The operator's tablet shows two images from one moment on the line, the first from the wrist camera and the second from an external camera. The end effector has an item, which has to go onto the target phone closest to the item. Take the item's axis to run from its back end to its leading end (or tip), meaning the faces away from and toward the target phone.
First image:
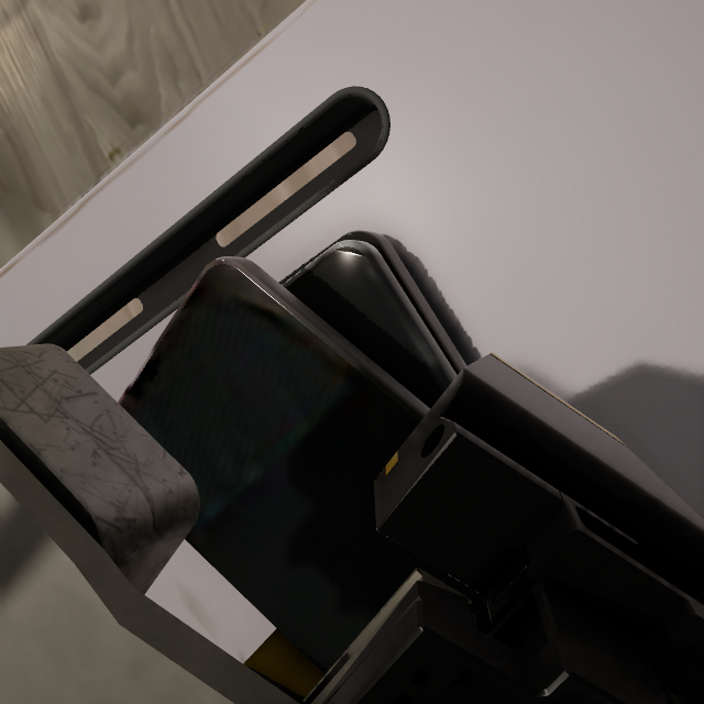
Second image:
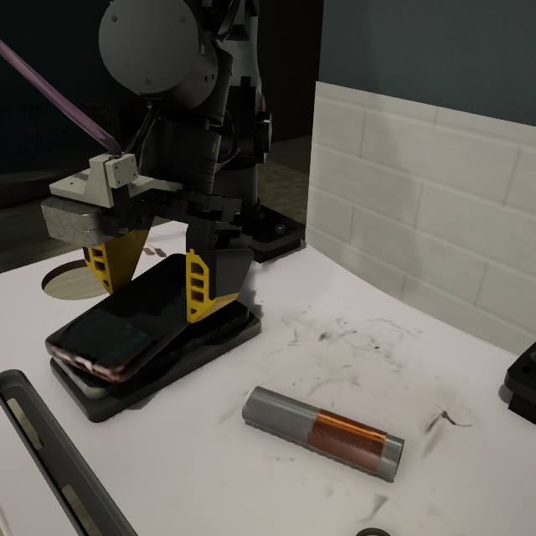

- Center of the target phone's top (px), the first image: (396, 518)
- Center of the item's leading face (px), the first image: (377, 533)
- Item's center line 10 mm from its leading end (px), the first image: (364, 546)
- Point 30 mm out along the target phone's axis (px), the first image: (358, 555)
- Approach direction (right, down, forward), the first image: [0.36, -0.10, 0.93]
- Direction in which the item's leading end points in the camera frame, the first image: [0.35, -0.10, 0.93]
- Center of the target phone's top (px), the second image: (155, 326)
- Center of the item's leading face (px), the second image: (153, 311)
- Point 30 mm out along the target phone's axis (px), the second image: (152, 296)
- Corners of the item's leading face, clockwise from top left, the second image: (40, 353), (175, 260), (241, 279), (120, 387)
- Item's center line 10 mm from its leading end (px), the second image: (152, 301)
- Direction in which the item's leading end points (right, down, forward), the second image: [-0.02, 0.87, 0.49]
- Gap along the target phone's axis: 15.4 mm
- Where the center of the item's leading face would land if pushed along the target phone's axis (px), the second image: (155, 326)
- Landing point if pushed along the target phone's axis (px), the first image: (395, 516)
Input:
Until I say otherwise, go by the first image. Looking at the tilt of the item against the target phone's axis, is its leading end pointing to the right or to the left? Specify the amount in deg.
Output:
1° left
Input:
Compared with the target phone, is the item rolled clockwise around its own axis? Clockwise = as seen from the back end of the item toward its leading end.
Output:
No
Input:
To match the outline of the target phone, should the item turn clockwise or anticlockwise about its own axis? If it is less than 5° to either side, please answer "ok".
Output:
Clockwise
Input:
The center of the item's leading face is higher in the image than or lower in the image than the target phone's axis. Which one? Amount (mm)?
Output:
0.6 mm higher
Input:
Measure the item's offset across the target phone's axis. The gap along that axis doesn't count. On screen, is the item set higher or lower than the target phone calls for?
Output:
higher
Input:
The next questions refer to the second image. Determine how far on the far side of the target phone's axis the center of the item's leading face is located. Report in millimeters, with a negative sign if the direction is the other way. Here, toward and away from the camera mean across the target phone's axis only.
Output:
-0.3
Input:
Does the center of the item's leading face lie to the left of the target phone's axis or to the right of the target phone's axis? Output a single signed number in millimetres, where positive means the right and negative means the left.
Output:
-0.7
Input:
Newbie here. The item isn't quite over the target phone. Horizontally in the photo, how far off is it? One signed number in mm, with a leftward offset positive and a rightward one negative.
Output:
+0.7 mm
